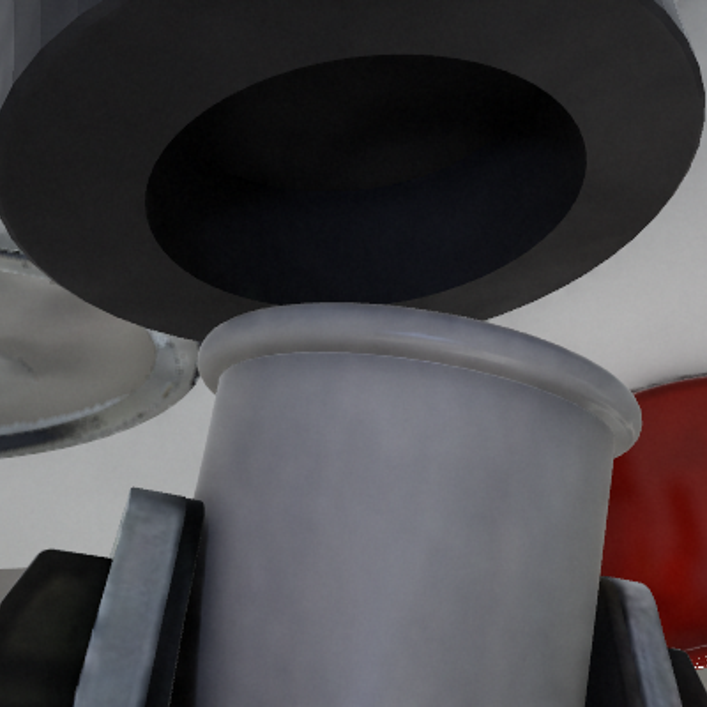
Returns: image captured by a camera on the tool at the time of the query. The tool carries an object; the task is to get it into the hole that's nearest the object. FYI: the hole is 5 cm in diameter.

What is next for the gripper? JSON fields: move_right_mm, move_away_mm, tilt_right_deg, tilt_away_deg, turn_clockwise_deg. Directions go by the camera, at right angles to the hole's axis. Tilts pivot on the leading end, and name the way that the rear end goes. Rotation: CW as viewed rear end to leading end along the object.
{"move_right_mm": -1.9, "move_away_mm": -1.1, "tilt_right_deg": 19, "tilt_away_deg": -4, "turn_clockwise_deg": 0}
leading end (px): (426, 383)
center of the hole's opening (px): (376, 207)
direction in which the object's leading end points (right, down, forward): [0.12, -0.93, 0.34]
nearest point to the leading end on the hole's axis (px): (408, 382)
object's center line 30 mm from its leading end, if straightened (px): (479, 669)
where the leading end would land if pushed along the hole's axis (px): (393, 209)
